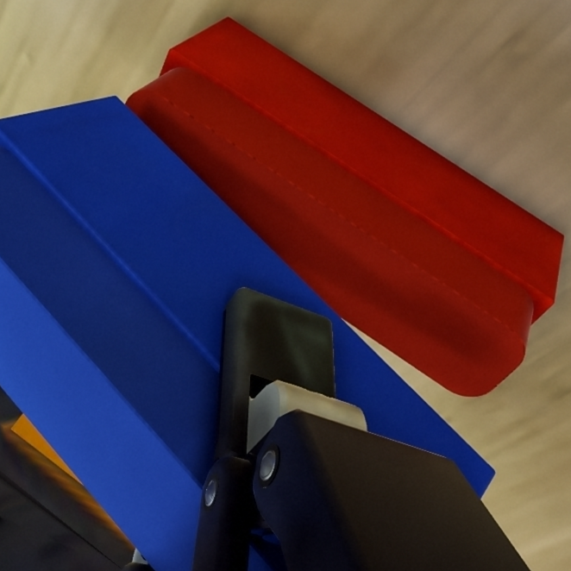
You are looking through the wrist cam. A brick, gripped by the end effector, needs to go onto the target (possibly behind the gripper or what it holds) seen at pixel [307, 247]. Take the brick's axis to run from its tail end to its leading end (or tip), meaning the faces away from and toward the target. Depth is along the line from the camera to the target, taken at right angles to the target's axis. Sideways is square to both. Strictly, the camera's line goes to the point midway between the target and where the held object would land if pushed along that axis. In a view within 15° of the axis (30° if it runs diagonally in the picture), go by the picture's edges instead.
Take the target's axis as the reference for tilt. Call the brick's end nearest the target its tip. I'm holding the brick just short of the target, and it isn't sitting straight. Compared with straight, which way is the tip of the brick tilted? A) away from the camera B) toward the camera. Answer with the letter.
A
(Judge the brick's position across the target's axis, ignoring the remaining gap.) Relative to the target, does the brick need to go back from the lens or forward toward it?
Forward toward the lens, 6.0 mm.
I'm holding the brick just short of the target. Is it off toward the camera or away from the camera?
It's off away from the camera.
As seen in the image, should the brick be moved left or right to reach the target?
Right
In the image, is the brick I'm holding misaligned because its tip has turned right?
Yes
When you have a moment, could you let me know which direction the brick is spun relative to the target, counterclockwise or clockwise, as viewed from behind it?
Clockwise
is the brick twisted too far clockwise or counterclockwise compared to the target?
clockwise
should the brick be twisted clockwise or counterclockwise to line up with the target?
counterclockwise
